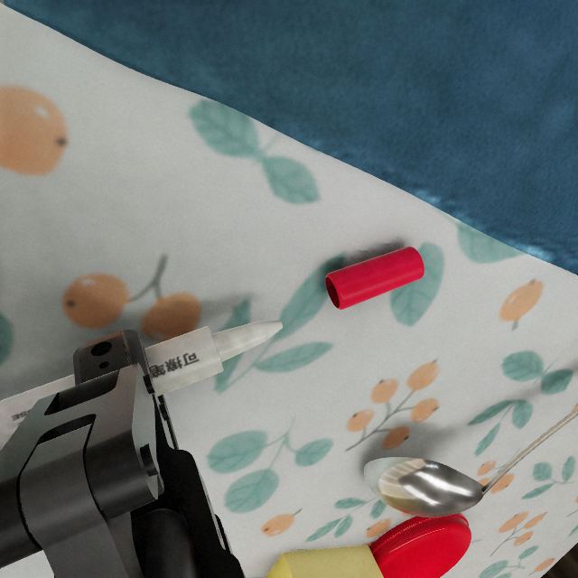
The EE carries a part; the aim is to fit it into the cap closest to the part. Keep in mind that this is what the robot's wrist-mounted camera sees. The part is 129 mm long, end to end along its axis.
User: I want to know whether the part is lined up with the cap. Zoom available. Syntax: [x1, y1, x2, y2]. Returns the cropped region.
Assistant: [220, 220, 400, 400]
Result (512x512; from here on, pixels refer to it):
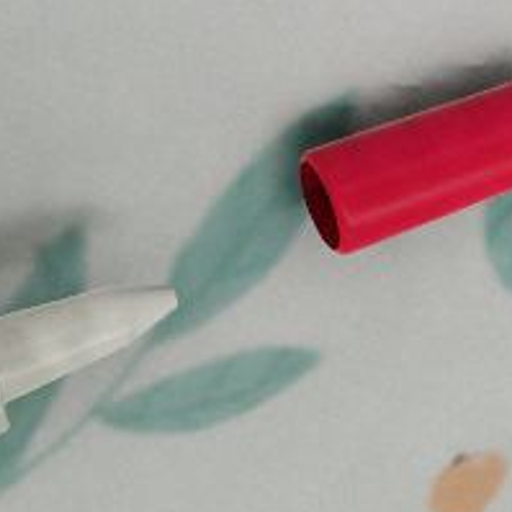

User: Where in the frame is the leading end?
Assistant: [174, 294]

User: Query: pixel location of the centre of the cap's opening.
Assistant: [319, 205]

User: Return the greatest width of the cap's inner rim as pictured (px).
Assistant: 95

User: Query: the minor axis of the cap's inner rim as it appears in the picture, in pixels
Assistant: 24

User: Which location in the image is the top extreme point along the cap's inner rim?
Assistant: [302, 161]

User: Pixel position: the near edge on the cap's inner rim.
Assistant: [330, 200]

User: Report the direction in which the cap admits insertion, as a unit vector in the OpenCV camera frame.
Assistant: [0.93, -0.33, 0.18]

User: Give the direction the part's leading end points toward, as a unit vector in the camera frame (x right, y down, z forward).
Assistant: [0.92, -0.33, 0.22]

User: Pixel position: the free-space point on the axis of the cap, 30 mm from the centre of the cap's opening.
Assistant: [118, 279]

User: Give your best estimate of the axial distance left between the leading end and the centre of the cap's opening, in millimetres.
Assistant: 24.5

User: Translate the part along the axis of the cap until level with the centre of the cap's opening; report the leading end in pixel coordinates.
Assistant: [343, 232]

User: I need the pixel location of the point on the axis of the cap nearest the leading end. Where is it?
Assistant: [156, 265]

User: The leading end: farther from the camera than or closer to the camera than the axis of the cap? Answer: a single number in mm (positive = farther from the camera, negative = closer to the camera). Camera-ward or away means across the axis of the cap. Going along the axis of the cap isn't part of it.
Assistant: -6.8

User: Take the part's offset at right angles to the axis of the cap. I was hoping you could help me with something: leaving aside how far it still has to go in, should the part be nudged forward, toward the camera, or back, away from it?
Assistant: back

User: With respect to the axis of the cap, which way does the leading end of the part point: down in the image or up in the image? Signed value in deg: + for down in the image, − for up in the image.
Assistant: 0

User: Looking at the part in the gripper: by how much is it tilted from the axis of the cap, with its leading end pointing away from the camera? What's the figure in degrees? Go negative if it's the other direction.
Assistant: 3

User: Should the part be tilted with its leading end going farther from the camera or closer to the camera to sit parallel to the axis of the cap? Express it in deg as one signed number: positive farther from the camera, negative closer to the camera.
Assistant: -3
